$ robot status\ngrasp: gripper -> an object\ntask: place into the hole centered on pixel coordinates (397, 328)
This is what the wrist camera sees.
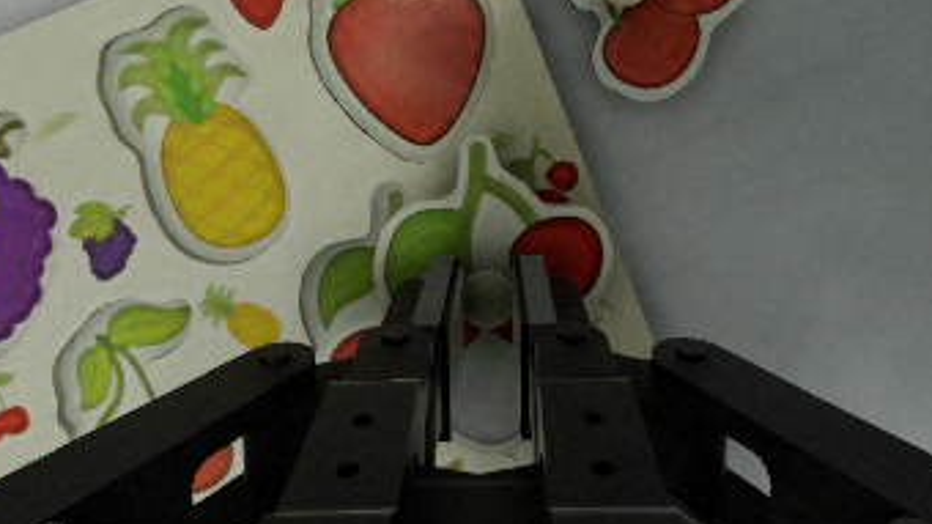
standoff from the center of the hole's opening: 19 mm
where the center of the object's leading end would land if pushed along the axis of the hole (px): (484, 269)
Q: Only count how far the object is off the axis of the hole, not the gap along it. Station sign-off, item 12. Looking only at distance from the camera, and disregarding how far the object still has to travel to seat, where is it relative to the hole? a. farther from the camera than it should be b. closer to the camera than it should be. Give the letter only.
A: b
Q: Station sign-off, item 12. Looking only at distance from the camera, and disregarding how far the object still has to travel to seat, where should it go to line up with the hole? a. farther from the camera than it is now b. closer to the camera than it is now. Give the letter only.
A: a
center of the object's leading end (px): (482, 294)
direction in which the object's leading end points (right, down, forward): [0.01, -0.07, 1.00]
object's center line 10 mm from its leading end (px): (481, 310)
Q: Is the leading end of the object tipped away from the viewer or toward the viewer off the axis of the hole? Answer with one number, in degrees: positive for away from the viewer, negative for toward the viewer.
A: 0
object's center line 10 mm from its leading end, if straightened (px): (481, 310)
